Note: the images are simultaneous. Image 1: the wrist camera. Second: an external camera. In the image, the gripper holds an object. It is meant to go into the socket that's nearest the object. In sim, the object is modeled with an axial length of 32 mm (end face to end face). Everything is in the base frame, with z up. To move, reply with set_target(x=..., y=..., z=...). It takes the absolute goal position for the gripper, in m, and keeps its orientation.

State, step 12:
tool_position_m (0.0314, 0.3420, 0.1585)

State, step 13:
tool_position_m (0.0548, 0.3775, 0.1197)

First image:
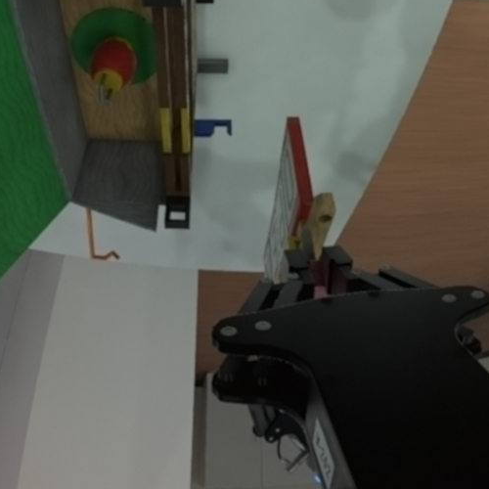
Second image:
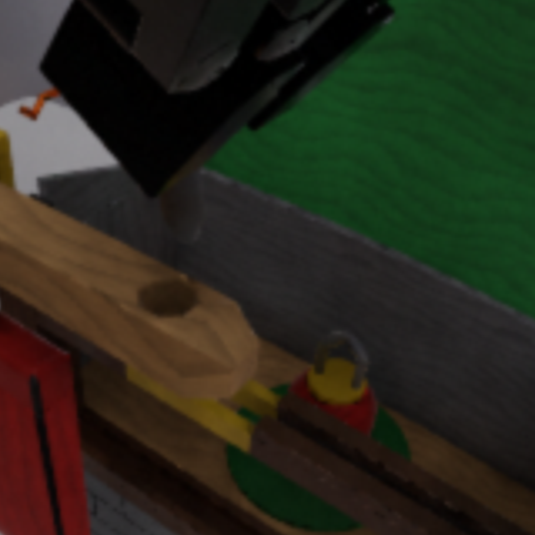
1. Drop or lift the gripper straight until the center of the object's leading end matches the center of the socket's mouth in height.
set_target(x=0.0548, y=0.3775, z=0.1184)

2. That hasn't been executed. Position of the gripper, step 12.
(0.0314, 0.3420, 0.1585)

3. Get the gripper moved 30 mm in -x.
set_target(x=0.0248, y=0.3775, z=0.1197)
